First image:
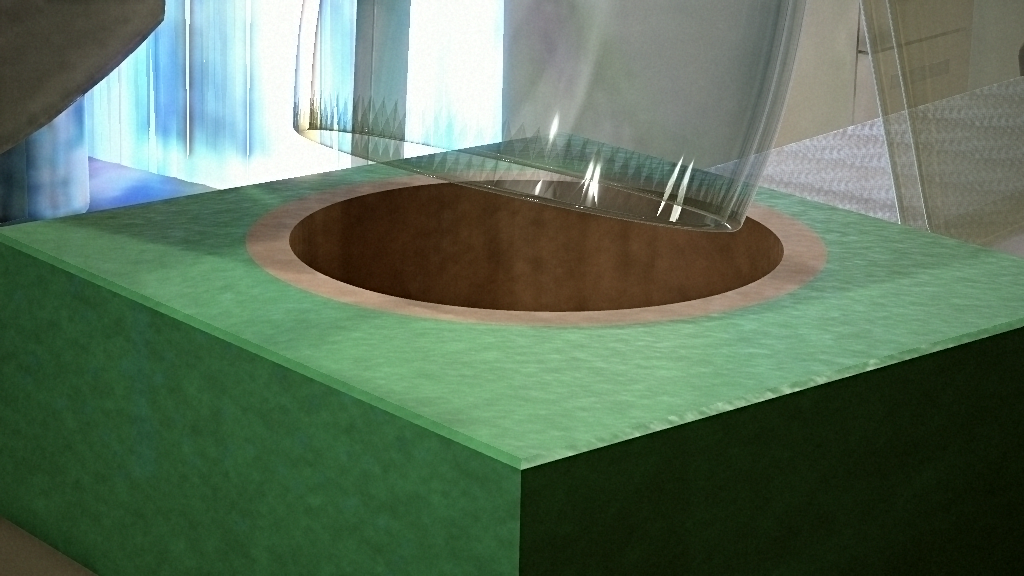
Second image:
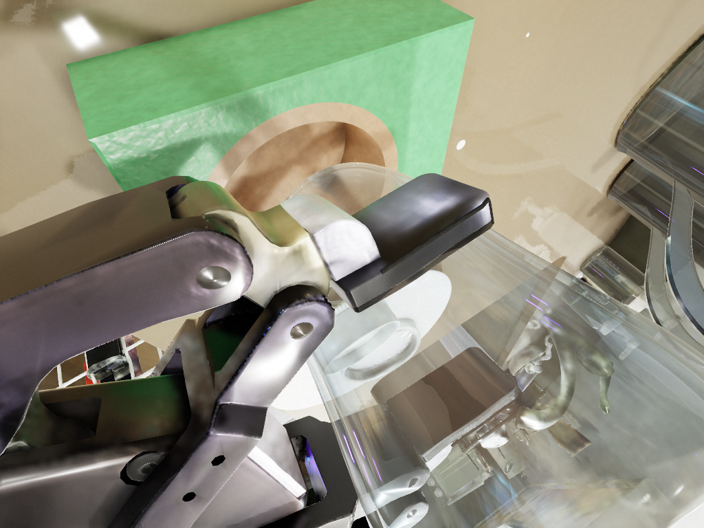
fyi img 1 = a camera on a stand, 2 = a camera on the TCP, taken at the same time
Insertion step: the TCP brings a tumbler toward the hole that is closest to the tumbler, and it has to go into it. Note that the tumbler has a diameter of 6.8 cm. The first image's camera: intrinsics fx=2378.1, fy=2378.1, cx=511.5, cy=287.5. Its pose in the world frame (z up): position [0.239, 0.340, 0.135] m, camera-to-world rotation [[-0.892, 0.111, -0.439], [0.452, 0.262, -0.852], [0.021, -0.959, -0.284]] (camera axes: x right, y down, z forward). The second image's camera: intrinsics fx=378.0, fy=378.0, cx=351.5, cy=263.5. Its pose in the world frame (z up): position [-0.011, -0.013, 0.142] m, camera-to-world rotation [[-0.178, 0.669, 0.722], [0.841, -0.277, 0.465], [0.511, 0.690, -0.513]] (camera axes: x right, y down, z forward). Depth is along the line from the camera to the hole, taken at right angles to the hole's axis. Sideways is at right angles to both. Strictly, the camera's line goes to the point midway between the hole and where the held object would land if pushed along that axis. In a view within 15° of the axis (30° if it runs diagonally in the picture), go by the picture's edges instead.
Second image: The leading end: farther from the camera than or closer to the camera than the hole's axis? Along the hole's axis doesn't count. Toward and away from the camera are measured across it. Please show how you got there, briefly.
The second image: leading end at [346, 239], hole at [308, 208]
The first image: leading end at [515, 182], hole at [536, 239]
Let g be the gap along the axis, d the offset away from the second image's camera, and s the offset to the right in the second image
s ≈ 4.7 mm
In the second image it looks 18.9 mm out along the axis: 0.75 g + 0.66 d - 0.01 s = 18.9
In the first image it looks 7.7 mm out along the axis: 0.96 g - 0.23 d - 0.13 s = 7.7
Solving: g = 12.2 mm, d = 14.8 mm
=> Farther

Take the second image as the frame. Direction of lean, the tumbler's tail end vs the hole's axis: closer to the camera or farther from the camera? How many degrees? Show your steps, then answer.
If it were straight, the tumbler would be seen about 56° from end-on
It's seen about 34° from end-on
Its tail end leans 56 - 34 = 22° closer to the camera, so its leading end points farther from the camera
=> Closer, 22°
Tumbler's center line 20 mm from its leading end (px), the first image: [547, 41]
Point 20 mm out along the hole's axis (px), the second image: [333, 242]
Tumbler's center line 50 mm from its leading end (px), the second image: [408, 311]
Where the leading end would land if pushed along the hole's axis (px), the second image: [331, 220]
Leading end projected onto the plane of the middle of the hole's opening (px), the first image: [513, 267]

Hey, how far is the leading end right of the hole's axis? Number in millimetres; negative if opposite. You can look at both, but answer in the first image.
-3.1

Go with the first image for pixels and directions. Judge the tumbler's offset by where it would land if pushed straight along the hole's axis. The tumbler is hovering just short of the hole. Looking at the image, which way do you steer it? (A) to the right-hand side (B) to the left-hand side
A
